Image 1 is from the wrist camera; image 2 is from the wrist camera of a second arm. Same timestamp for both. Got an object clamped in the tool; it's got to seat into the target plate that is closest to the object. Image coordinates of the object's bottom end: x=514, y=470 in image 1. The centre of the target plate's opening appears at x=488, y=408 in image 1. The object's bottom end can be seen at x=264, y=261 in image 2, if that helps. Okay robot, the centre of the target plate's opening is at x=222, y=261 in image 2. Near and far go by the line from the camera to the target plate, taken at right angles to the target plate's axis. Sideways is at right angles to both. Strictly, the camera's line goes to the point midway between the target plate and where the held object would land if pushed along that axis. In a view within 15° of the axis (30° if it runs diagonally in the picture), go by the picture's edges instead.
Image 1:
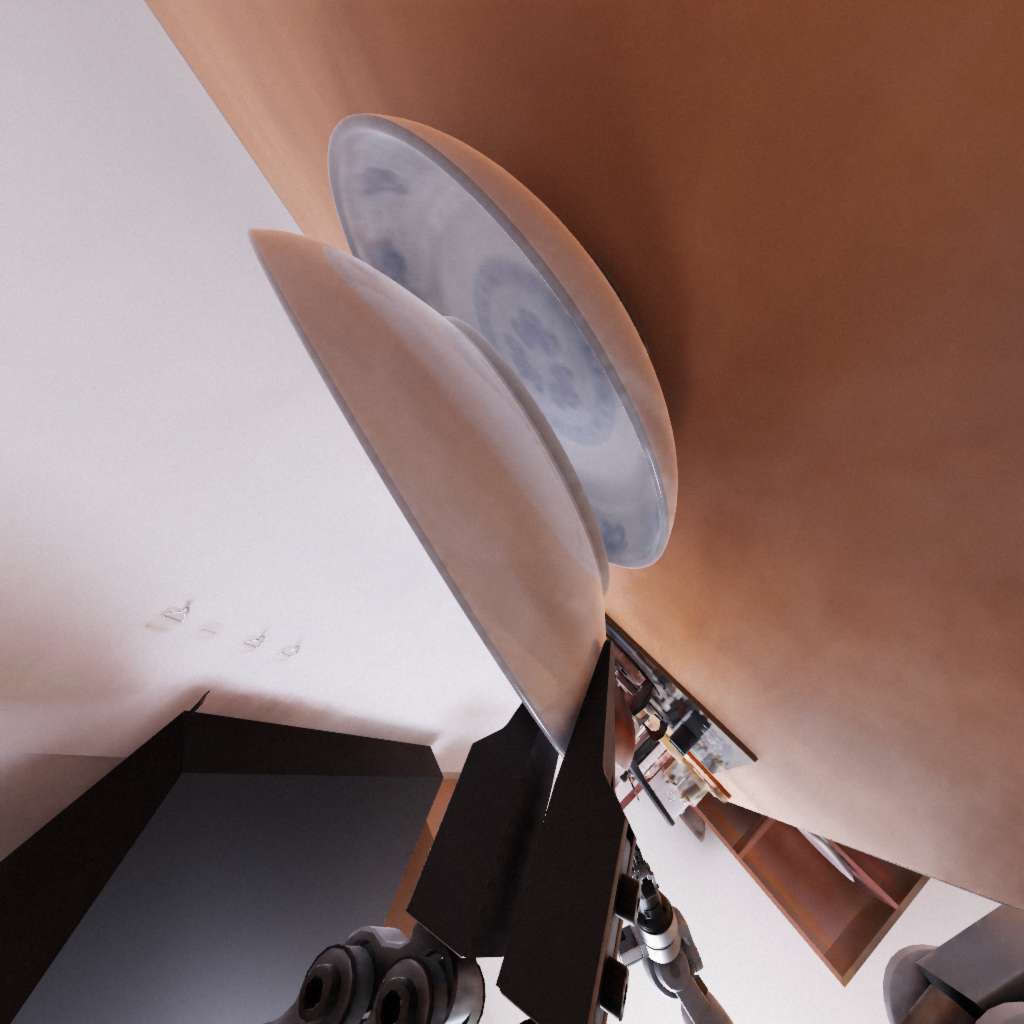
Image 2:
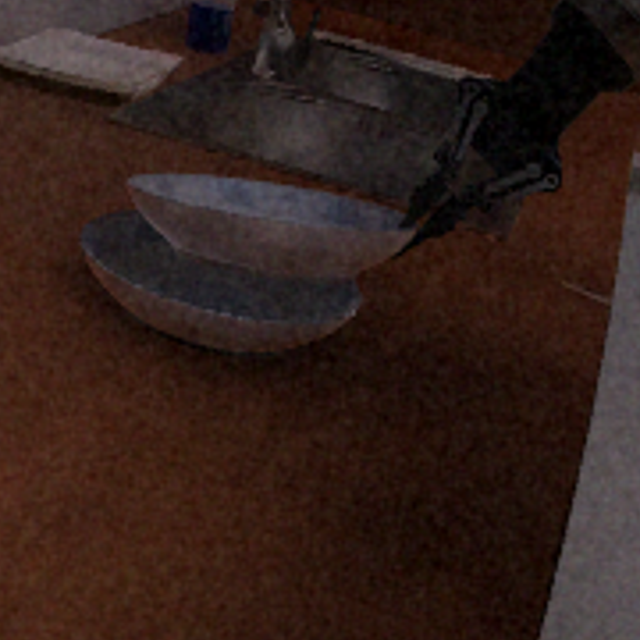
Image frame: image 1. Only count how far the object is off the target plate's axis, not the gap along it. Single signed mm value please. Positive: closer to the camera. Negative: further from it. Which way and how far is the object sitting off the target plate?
17.8
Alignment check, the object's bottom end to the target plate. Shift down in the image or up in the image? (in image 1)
Up
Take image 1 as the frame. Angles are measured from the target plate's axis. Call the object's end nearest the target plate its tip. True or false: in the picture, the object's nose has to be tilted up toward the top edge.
True
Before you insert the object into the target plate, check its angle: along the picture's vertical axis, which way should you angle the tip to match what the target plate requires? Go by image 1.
Up
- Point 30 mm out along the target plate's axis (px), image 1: x=439, y=448
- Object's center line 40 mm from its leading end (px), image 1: x=433, y=517
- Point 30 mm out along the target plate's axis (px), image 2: x=230, y=219
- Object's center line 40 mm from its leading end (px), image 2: x=272, y=201
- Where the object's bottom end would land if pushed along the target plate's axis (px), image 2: x=260, y=279
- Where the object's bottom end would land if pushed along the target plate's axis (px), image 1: x=536, y=451
